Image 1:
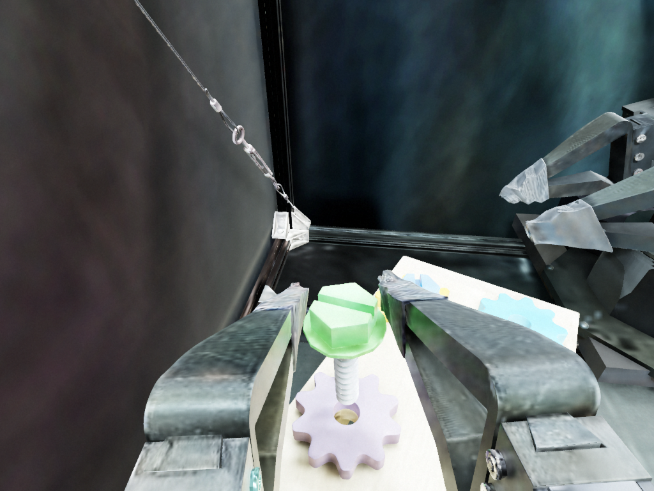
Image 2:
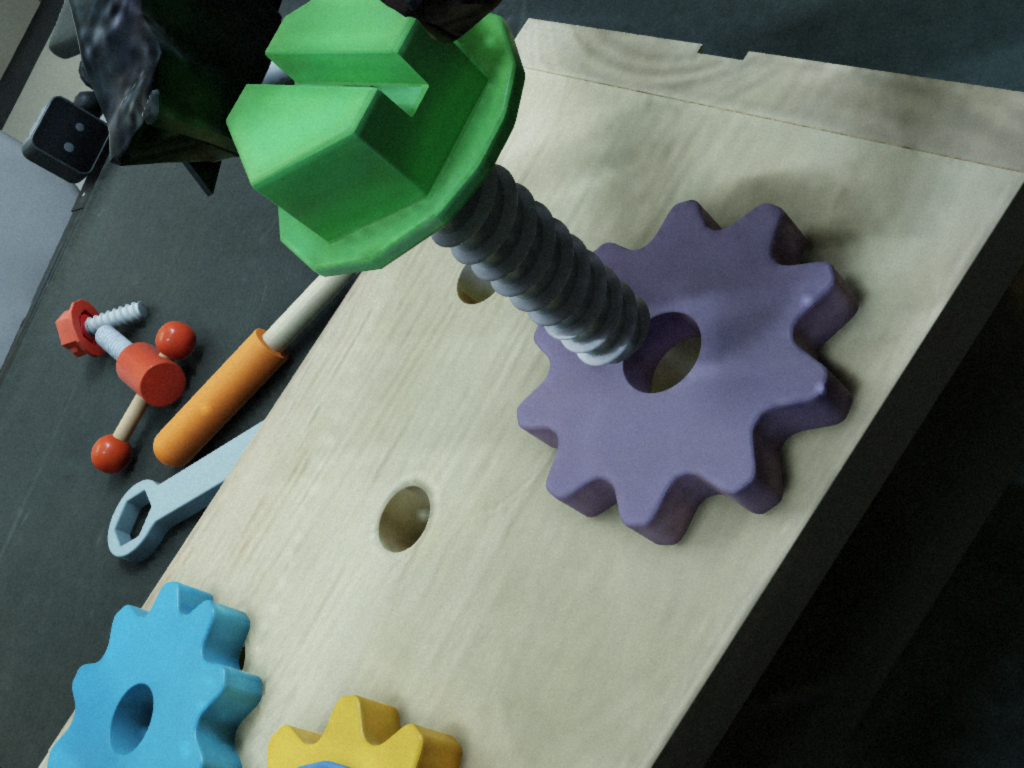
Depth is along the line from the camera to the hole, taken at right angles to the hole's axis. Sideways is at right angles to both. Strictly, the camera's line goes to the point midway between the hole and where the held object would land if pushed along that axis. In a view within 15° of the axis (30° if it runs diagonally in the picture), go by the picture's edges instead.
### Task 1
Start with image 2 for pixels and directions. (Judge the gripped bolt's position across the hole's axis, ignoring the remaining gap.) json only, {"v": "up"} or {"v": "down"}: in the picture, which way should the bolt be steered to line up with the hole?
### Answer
{"v": "up"}

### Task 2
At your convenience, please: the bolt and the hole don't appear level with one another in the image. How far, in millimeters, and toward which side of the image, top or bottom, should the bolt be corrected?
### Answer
Toward the top, 1.5 mm

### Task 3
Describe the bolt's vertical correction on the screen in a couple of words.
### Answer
Move it up

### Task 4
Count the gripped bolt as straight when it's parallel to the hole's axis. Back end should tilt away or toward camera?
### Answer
away

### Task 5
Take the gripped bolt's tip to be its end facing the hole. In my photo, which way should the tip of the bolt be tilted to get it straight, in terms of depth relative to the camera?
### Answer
Toward the camera
